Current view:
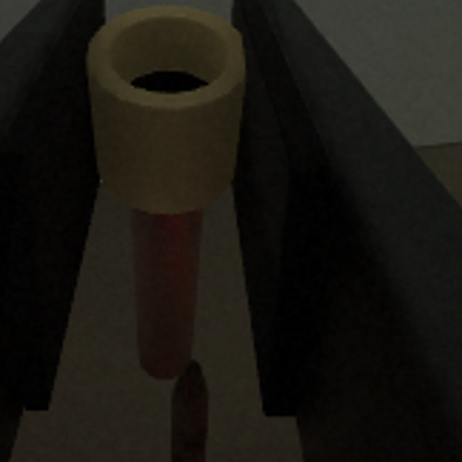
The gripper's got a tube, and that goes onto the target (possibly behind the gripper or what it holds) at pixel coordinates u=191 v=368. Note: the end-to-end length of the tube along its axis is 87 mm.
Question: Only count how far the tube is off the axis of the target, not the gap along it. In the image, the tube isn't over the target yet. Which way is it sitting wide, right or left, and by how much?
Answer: Left, 6.0 mm
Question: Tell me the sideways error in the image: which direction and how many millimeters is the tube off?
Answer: Left, 6.0 mm
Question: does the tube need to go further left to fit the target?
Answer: no
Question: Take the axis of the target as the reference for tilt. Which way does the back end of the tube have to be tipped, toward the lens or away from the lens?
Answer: Away from the lens
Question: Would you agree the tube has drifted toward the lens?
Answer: No
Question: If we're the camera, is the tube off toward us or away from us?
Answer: away from us
